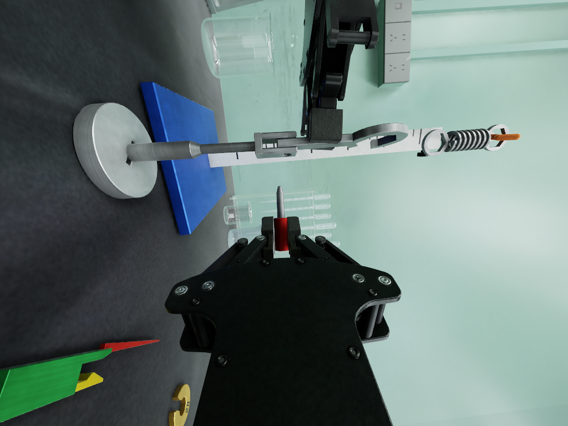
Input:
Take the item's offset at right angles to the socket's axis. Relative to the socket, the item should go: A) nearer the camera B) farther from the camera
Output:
A
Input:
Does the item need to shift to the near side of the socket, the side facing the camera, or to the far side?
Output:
near
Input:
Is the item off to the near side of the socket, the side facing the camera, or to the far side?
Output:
far
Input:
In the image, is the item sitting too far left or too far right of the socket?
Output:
Left
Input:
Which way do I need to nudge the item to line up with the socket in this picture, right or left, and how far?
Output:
Right, 5.4 mm
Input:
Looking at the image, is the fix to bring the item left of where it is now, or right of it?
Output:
The fix is to bring it right.
